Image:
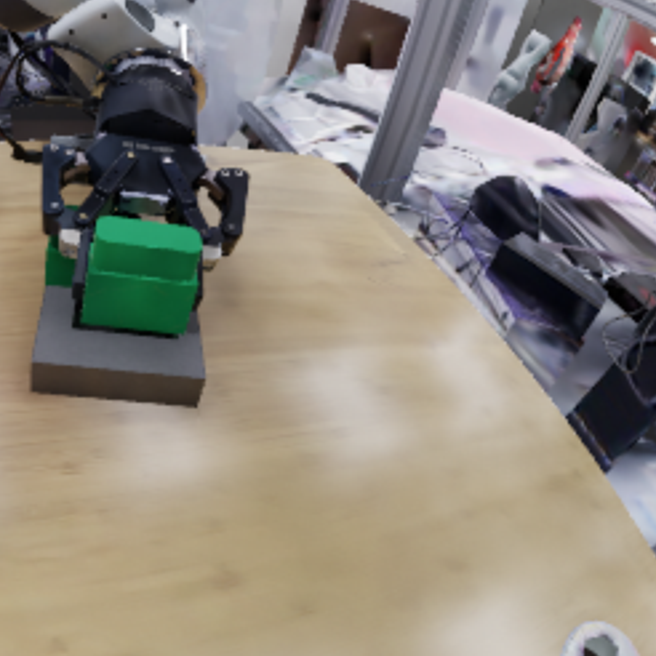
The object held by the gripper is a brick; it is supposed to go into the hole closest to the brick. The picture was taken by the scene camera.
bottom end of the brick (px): (133, 312)
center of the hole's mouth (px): (125, 316)
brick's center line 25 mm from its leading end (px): (139, 280)
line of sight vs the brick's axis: 52 deg
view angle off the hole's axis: 51 deg
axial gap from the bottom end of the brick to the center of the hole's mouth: 3.2 mm
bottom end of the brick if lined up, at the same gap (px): (126, 312)
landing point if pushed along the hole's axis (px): (132, 316)
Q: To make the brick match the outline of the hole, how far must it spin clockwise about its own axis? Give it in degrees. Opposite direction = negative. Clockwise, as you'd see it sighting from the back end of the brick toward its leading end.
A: 0
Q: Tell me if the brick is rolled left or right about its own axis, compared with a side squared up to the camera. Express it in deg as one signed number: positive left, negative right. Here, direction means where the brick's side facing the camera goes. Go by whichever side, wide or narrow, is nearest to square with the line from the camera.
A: -7
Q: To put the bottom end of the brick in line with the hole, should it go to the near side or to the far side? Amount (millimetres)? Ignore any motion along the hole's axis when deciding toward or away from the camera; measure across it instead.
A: Unclear from this view: somewhere between 10.0 mm to the near side and 2.0 mm to the far side. I'd look again from closer, or from another side.
